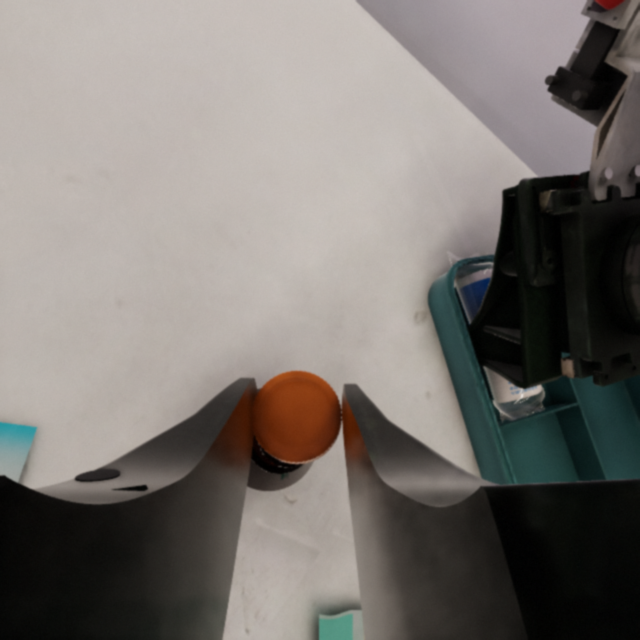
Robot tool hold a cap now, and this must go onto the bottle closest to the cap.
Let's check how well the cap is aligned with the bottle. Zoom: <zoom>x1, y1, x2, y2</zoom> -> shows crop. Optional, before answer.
<zoom>230, 350, 380, 500</zoom>
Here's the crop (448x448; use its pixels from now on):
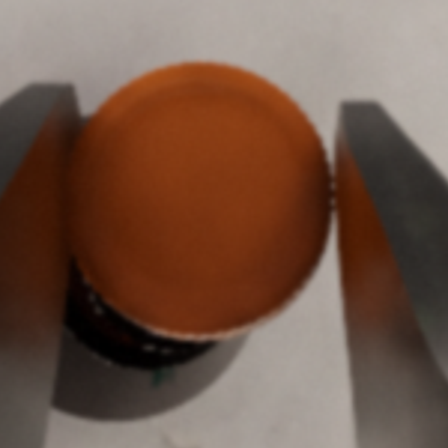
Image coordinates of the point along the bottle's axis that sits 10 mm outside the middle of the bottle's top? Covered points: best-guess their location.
(198, 249)
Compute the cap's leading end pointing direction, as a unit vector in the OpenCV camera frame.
[-0.01, 0.30, 0.96]
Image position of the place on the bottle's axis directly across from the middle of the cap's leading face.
(217, 246)
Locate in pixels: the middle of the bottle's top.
(178, 252)
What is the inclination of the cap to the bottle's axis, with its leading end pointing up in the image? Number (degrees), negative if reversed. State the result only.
-0.9
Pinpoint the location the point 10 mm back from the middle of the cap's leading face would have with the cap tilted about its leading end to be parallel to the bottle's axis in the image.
(227, 201)
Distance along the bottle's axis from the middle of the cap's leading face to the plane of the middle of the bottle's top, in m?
Hard to tell from nearly end-on: roughly 0.015 to 0.034 m. A look from the side would help.
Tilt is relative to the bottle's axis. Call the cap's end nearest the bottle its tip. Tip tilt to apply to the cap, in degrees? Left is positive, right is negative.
+17.0°
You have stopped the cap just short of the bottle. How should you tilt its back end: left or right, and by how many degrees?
Right, 17.0°
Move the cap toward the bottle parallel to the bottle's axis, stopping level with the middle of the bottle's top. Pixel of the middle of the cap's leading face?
(166, 218)
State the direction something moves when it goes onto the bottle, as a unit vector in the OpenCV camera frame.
[-0.30, 0.27, 0.92]
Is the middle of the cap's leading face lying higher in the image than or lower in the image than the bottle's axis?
Higher
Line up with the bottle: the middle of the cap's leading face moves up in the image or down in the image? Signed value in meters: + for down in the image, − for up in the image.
0.004
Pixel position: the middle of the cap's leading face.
(203, 207)
